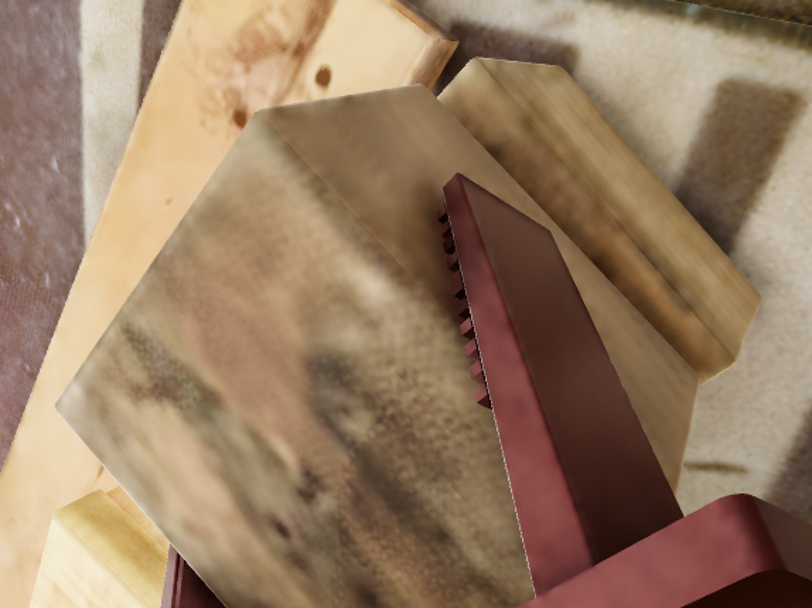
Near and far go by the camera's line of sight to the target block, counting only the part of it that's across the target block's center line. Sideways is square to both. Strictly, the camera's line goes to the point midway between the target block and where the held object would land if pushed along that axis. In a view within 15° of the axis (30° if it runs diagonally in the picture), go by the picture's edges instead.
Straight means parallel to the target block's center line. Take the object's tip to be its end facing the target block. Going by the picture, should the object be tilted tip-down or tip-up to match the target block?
tip-down
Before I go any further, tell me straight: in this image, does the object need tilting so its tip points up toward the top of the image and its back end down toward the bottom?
No
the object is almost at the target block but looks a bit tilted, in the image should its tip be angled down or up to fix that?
its tip should be angled down.
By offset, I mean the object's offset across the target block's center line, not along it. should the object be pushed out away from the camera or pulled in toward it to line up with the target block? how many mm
pulled in toward the camera, 6.4 mm
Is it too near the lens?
No
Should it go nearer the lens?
Yes
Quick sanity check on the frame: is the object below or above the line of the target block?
Below
